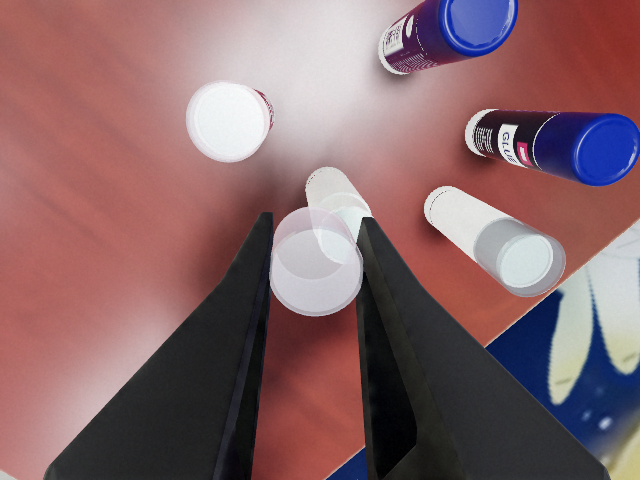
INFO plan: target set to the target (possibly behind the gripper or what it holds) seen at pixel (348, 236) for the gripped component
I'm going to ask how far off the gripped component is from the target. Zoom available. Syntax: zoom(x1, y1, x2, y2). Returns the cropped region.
zoom(180, 150, 410, 380)
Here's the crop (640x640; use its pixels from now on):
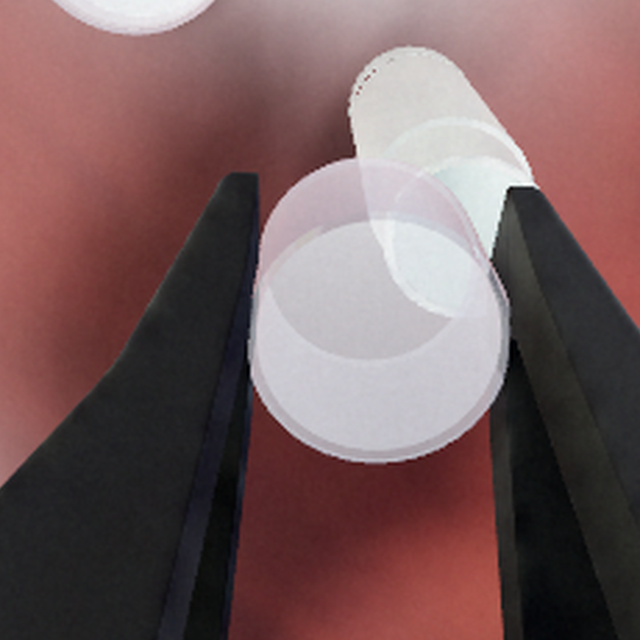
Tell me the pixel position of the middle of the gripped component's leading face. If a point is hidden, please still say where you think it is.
[369, 265]
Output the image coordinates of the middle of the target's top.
[468, 239]
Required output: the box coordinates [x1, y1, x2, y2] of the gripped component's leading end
[258, 157, 479, 367]
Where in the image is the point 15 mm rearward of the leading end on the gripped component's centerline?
[375, 309]
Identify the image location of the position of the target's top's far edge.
[491, 315]
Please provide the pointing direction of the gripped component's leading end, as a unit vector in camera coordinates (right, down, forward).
[-0.06, -0.28, 0.96]
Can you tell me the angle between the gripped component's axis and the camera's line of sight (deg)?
17.3
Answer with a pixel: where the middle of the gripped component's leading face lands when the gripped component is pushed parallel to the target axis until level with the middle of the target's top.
[361, 216]
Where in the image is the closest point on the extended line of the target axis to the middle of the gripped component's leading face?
[491, 290]
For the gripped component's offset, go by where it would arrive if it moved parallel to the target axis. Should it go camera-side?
No.
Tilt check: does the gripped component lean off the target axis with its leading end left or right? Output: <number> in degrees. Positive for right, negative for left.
0.2
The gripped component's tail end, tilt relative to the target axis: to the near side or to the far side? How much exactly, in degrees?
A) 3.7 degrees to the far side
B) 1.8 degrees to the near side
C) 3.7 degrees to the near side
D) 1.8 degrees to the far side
B
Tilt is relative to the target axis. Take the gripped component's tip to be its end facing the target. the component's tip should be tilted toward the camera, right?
yes
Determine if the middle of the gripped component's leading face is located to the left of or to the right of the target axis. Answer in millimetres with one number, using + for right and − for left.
-12
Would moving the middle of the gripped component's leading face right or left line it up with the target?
Right
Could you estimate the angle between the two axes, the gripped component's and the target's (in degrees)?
1.8
